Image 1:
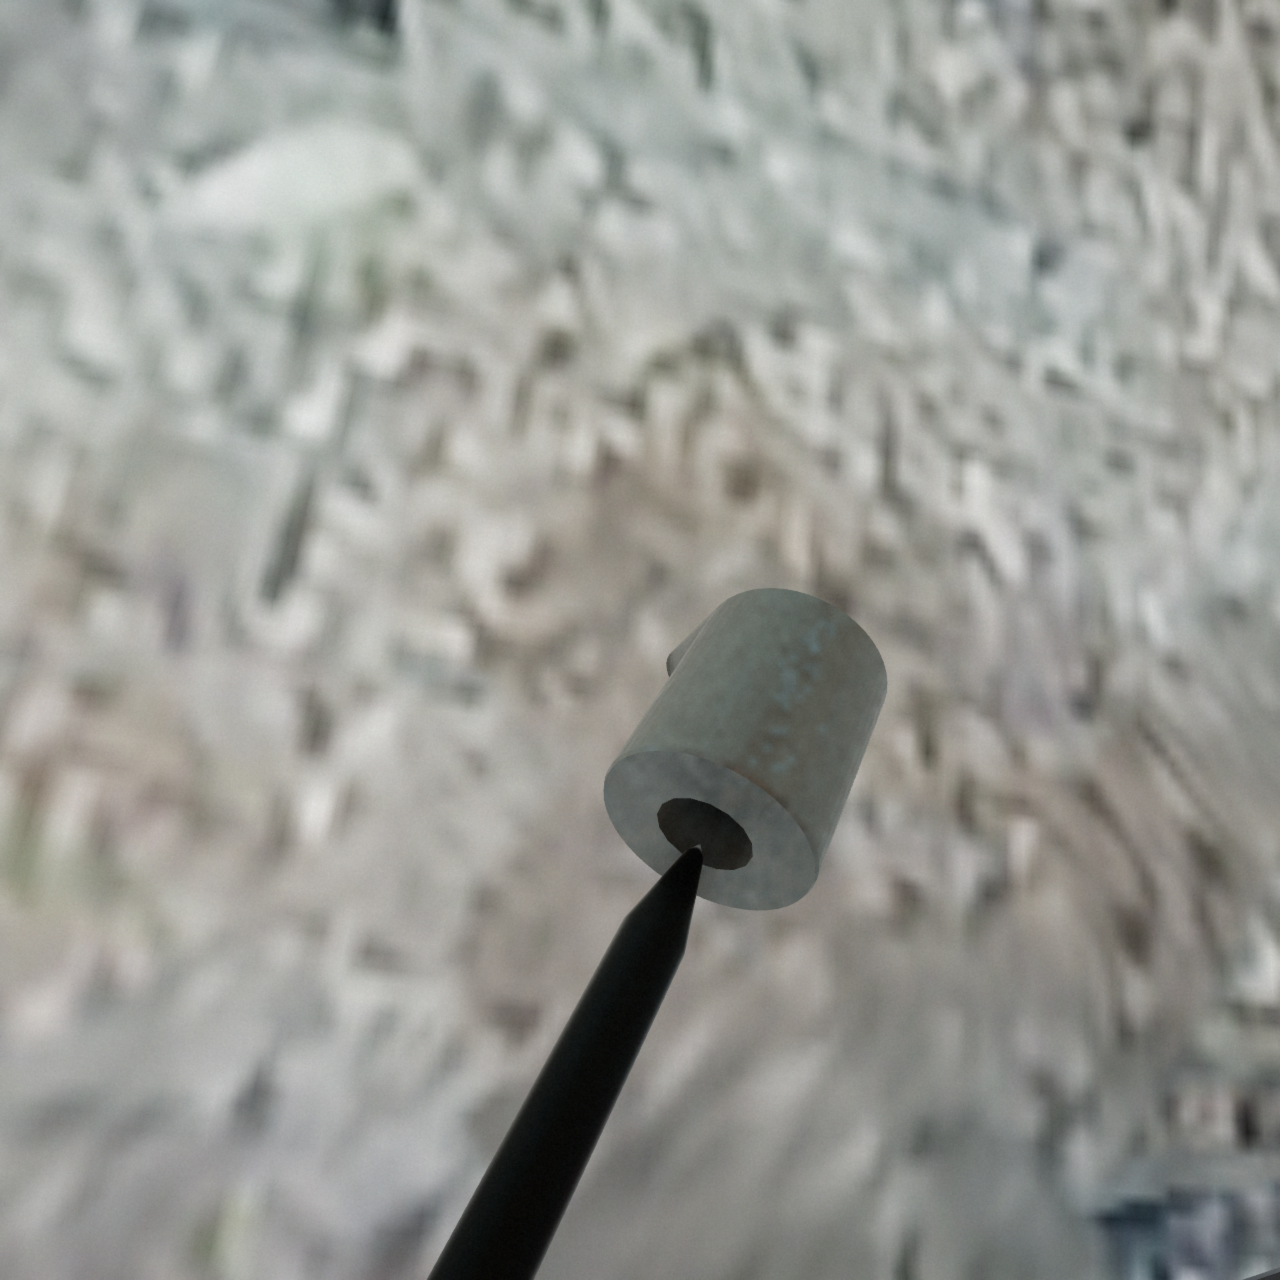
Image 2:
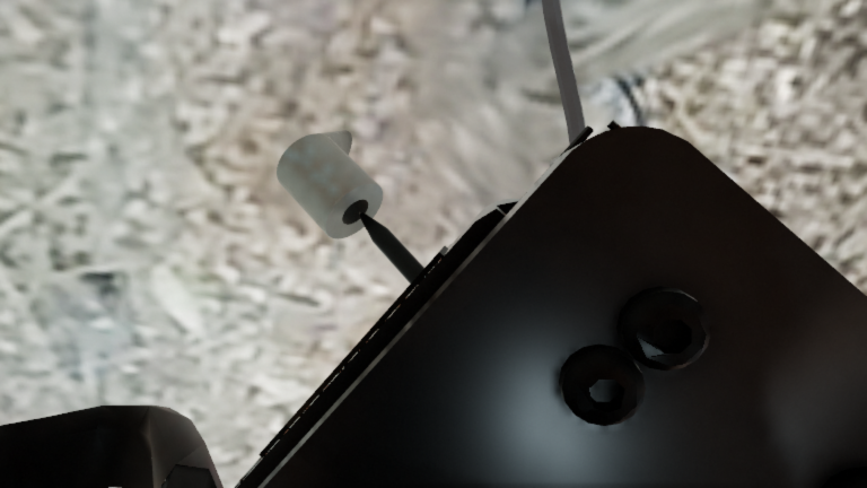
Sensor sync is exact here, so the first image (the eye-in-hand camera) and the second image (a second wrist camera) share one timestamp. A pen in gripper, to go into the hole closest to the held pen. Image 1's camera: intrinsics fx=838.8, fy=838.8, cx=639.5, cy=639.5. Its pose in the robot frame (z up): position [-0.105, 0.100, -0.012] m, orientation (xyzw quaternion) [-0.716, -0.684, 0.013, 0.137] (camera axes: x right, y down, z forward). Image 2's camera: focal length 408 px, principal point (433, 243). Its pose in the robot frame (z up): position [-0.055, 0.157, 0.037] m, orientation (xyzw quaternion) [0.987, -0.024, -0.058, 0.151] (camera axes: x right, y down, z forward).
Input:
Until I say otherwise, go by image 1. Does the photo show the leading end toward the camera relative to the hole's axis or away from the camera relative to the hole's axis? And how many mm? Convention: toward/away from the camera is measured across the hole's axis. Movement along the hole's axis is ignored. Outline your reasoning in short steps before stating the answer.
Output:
Image 1: leading end at (700, 843), hole at (704, 834)
Image 2: leading end at (359, 212), hole at (355, 212)
Let g be the gap along the axis, d the offset away from image 1's camera, and s the offset to the right in image 1
s ≈ 0.1 mm
In image 1 it looks 1.2 mm out along the axis: 0.84 g + 0.55 d = 1.2
In image 2 it looks 1.0 mm across the axis (right is positive): 0.61 d + 0.79 s = 1.0
Solving: g = 0.4 mm, d = 1.5 mm
Answer: 1.5 mm away
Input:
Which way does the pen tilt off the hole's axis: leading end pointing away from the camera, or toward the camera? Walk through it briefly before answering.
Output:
If it were straight, the pen would be seen about 57° from end-on
It's seen about 54° from end-on
Its rear end leans 57 - 54 = 3° toward the camera, so its leading end points away from the camera
Answer: Away
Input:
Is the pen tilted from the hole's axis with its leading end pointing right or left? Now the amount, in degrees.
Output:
0°
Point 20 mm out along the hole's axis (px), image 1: (628, 981)
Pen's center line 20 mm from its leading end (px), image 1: (628, 986)
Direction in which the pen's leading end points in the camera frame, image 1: [0.42, -0.56, 0.71]
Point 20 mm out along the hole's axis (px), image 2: (388, 246)
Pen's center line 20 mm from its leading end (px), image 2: (390, 246)
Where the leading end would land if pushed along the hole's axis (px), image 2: (358, 211)
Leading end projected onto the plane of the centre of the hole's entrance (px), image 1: (701, 841)
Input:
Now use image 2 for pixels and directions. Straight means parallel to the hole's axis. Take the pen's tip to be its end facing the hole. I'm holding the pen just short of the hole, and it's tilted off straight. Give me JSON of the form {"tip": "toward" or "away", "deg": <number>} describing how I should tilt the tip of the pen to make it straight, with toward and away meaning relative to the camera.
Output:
{"tip": "toward", "deg": 3}
